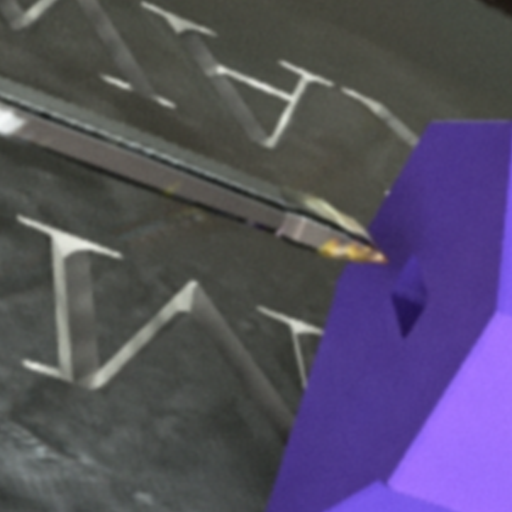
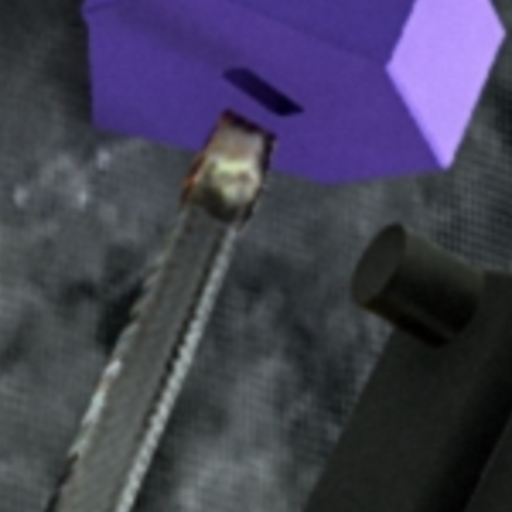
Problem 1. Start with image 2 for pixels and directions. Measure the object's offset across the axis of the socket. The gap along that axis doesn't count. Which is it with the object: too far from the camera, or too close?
Too close to the camera, 3.0 mm.
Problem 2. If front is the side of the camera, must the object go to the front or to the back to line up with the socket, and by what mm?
To the back, 3.0 mm.
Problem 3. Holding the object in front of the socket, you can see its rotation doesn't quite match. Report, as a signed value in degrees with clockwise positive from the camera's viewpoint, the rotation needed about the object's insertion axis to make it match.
+10 degrees
